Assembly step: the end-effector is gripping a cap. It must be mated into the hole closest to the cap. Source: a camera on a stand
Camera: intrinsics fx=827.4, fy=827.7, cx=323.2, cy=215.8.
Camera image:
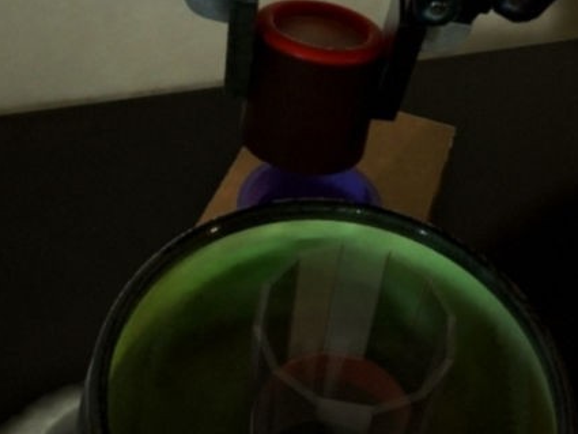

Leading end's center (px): (302, 139)
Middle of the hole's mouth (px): (309, 203)
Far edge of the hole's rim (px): (314, 159)
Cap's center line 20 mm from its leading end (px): (313, 81)
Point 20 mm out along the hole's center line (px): (315, 160)
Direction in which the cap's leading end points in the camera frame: [-0.17, 0.79, 0.59]
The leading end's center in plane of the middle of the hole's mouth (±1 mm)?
No
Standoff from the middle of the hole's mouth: 33.4 mm
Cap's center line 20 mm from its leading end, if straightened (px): (307, 87)
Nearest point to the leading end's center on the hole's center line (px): (318, 128)
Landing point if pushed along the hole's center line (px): (295, 214)
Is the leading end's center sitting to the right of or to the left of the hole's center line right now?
Left
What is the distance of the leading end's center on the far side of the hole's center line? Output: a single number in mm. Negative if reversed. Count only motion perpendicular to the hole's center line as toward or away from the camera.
-5.8
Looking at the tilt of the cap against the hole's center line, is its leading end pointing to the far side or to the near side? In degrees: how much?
10 deg to the near side
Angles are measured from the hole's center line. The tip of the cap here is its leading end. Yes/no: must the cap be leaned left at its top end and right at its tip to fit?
yes
